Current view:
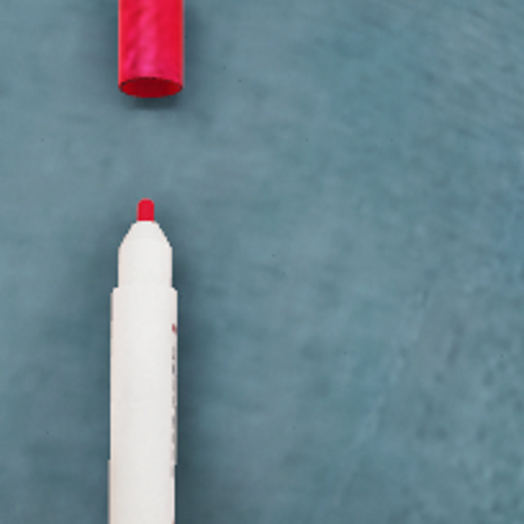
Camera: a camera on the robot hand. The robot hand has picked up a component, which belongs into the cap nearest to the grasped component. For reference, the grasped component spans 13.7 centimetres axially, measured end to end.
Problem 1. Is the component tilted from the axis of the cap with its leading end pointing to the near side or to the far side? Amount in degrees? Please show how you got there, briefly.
If it were straight, the component would be seen about 79° from end-on
It's seen about 63° from end-on
Its back end leans 79 - 63 = 16° to the near side, so its leading end points to the far side
So: Far side, 16°

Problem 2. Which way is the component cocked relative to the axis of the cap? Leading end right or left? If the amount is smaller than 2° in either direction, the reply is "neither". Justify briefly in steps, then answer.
Leading end at (146, 200)
50 mm back along its center line: (143, 402)
If it were straight, that would be at (145, 404)
The difference has a component of 2.4 px left
At about 4.32 px/mm, that's 2.4 / 4.32 = 0.6 mm
Its back end leans asin(0.6 / 50) = 1° that way, so its leading end points right
So: neither

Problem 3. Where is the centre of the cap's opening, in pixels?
(150, 88)

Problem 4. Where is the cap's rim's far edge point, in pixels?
(150, 97)

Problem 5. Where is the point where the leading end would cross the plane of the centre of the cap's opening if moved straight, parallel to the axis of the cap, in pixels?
(146, 85)
